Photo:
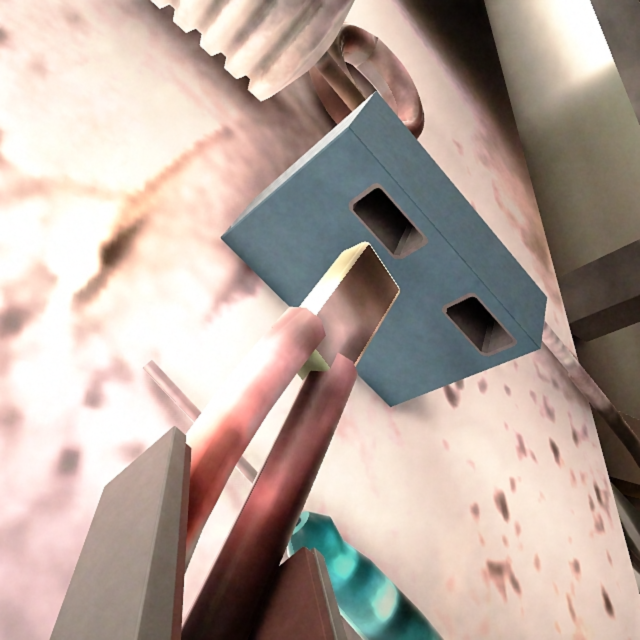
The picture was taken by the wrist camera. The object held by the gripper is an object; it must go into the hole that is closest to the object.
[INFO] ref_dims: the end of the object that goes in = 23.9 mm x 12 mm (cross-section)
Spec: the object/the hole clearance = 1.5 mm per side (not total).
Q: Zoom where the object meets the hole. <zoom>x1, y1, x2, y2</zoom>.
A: <zoom>160, 80, 520, 440</zoom>
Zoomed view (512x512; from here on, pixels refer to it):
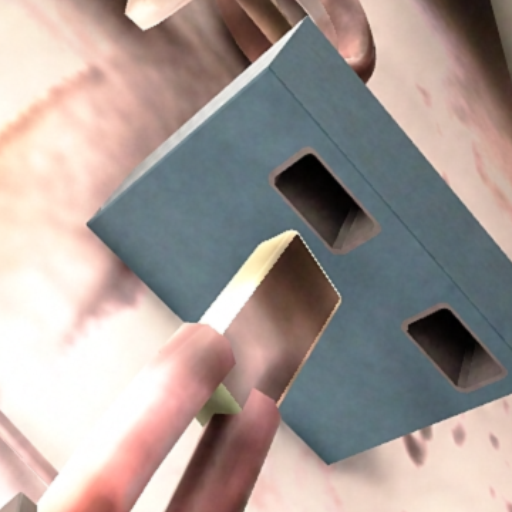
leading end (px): (300, 266)
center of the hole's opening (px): (323, 203)
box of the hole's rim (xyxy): [270, 150, 377, 252]
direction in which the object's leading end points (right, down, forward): [0.37, -0.64, 0.68]
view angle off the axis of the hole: 34°
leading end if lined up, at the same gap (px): (293, 262)
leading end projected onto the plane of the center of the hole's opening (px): (330, 207)

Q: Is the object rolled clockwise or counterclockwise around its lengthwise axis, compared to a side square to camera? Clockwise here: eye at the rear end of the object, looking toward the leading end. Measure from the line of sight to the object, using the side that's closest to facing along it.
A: clockwise

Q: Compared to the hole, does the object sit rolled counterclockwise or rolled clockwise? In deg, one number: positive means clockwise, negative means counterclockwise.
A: +7

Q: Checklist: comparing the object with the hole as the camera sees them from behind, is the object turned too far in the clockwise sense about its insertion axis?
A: Yes

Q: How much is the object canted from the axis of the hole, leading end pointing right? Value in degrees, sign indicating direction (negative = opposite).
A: +1

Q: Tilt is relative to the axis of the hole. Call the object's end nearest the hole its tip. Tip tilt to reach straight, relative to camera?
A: 2° away from the camera.

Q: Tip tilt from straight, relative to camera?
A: 2° toward the camera.
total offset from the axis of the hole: 2.0 mm
